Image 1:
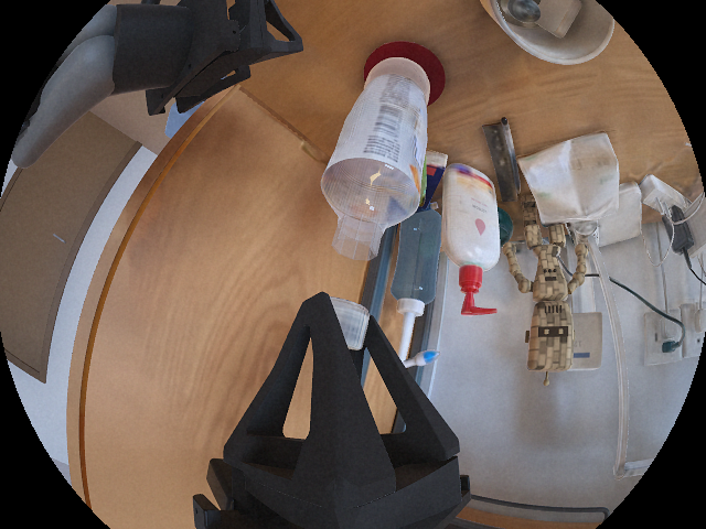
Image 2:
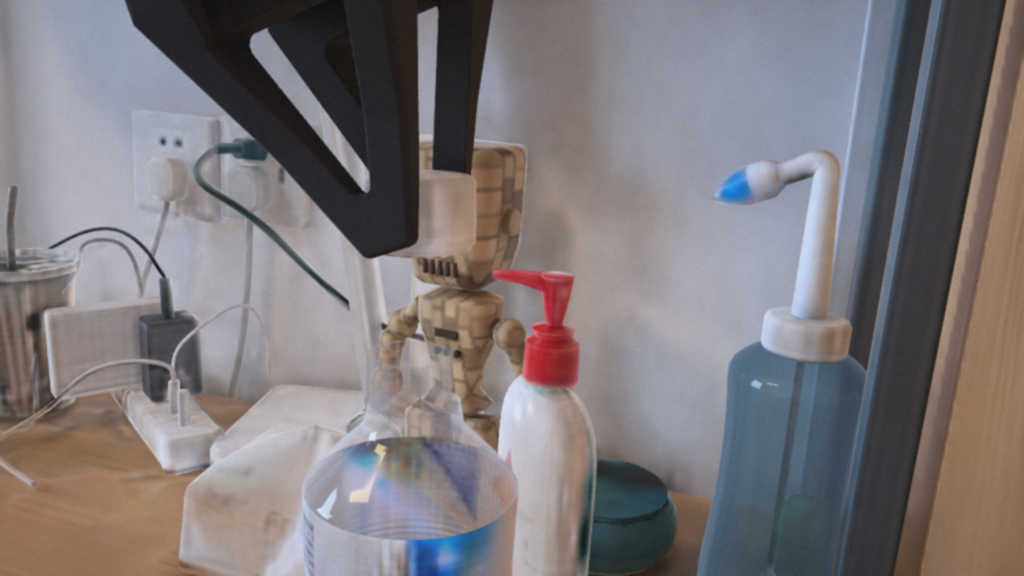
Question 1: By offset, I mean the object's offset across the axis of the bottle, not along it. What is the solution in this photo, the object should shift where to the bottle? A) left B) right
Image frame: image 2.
A
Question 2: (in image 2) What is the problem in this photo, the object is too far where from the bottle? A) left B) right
B
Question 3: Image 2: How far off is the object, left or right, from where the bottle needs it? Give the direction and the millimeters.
1 mm right
